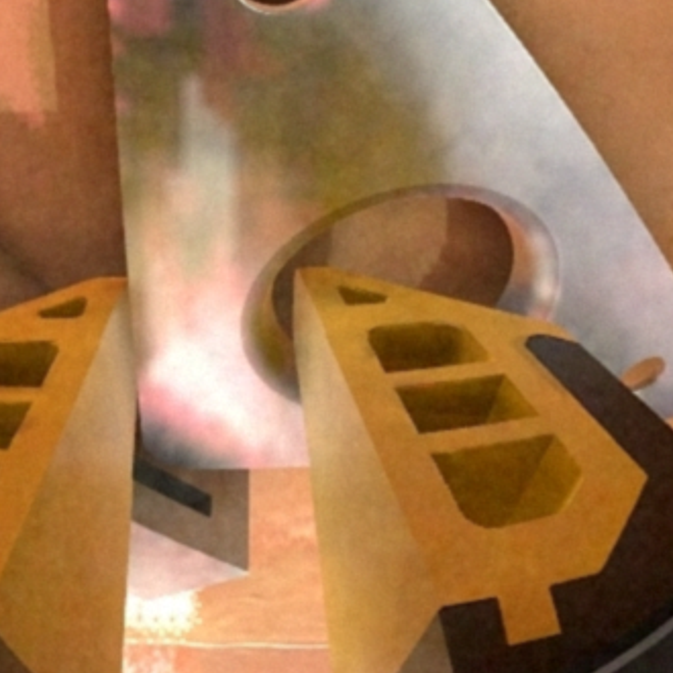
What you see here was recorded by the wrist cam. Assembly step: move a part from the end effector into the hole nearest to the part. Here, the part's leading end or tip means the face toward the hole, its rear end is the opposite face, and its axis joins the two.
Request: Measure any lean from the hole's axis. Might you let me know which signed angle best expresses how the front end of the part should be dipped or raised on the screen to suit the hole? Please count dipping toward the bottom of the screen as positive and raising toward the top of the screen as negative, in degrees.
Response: -4°

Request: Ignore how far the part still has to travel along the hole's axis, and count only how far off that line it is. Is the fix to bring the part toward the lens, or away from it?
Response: Toward the lens, 5.6 mm.

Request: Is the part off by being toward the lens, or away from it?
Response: Away from the lens, 5.6 mm.

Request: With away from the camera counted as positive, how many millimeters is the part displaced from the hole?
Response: 5.6 mm
